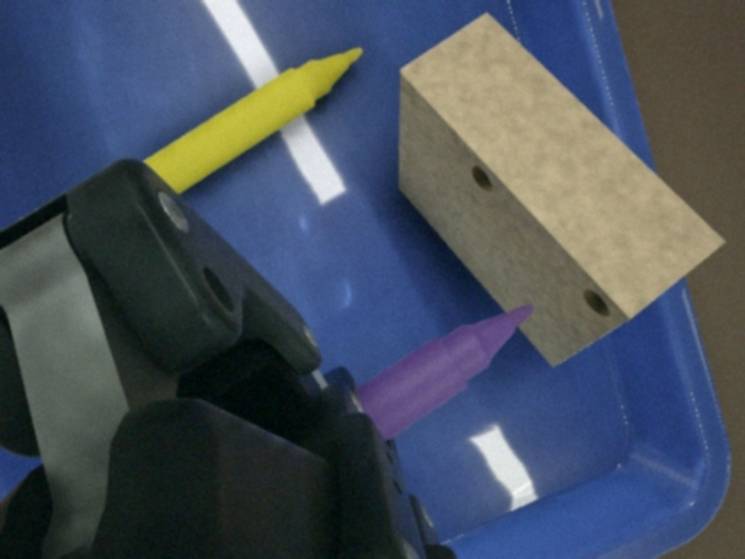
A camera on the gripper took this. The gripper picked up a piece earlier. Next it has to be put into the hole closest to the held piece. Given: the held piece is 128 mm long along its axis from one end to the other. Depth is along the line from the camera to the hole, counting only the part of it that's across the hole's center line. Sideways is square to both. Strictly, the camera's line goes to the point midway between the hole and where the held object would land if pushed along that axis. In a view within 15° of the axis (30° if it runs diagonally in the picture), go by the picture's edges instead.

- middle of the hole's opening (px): (595, 303)
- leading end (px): (532, 306)
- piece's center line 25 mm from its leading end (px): (457, 356)
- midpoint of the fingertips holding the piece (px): (335, 421)
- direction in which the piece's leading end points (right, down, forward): [0.84, -0.53, 0.14]
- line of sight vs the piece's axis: 70°
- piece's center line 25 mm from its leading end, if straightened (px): (461, 361)
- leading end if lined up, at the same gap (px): (566, 326)
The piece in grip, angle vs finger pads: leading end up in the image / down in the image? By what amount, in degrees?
0°
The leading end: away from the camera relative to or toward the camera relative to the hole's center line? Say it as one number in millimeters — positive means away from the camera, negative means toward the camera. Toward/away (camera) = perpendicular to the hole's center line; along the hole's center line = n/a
8.7
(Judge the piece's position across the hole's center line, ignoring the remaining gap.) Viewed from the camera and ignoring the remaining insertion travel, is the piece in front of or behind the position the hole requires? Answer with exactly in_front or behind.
behind
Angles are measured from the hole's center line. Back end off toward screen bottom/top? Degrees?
Toward screen top, 4°
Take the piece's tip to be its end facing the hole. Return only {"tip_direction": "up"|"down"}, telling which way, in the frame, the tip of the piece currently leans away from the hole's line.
{"tip_direction": "down"}
